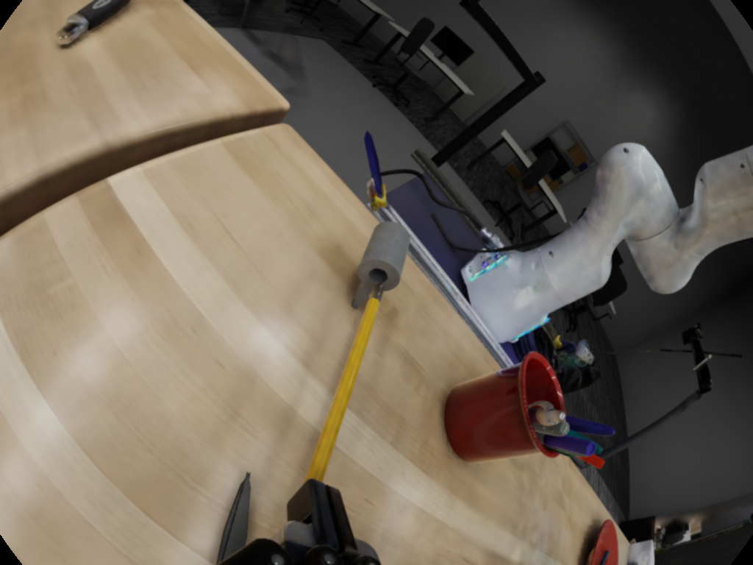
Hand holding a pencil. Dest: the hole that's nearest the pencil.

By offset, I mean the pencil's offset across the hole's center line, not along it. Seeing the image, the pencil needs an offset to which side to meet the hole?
The left
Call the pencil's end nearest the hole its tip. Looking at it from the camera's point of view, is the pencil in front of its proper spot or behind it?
behind
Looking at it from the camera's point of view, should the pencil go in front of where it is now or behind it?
front
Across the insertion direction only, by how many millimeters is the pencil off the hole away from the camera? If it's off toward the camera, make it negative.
+2 mm
